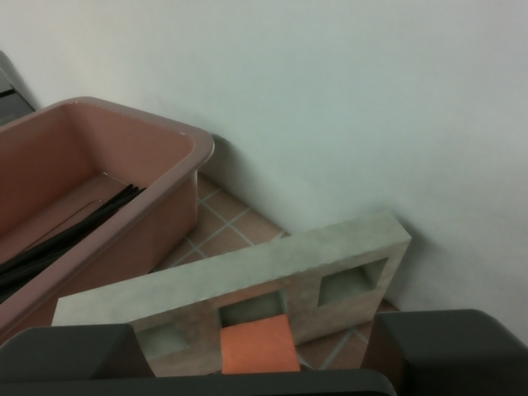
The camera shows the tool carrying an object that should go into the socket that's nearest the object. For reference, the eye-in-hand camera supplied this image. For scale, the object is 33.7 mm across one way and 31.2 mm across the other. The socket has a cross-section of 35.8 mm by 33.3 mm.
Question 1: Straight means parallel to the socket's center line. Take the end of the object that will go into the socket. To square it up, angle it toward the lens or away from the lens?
Toward the lens
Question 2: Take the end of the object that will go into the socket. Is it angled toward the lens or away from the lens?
Away from the lens
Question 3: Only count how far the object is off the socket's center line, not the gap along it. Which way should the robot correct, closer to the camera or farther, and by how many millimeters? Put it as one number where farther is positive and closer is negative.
-17.2 mm
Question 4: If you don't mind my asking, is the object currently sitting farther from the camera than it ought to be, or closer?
farther
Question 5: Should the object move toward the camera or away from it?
toward
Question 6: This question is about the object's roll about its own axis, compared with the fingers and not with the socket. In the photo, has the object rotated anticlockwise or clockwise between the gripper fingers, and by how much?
It has rotated 5° anticlockwise between the fingers.
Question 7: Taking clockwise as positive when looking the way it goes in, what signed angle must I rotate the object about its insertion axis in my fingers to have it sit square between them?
5°
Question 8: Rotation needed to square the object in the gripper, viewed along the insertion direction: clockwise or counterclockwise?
Clockwise
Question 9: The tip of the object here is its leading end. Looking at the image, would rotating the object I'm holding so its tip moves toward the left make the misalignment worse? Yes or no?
No
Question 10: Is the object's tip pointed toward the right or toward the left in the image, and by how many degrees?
Toward the right, 5°
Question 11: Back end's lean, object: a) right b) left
b
